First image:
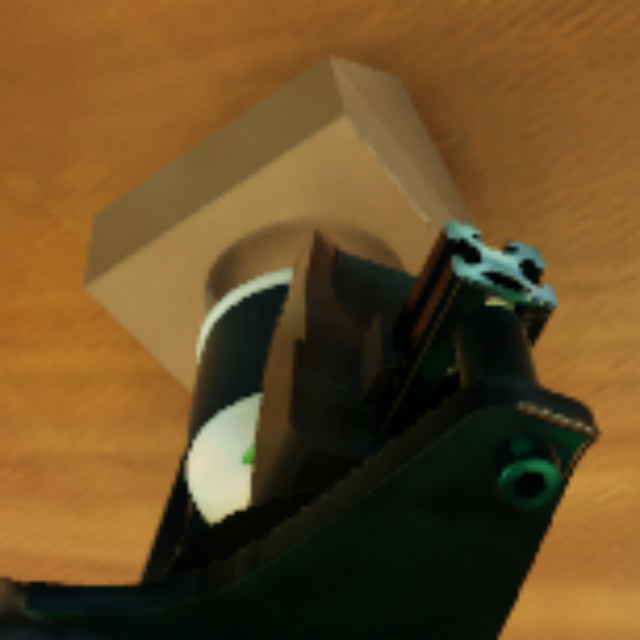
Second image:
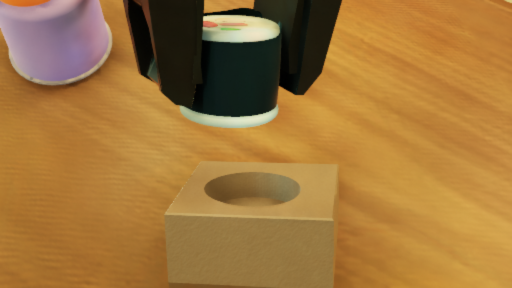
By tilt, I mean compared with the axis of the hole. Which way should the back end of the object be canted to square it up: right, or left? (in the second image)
It should be canted left.
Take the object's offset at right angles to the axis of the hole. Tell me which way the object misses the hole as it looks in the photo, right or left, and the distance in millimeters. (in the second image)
Left, 7.3 millimeters
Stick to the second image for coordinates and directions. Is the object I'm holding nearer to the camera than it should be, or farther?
It's nearer than it should be.
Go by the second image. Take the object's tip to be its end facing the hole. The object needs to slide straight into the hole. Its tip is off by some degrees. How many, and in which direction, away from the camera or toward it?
3.3 degrees, away from the camera.
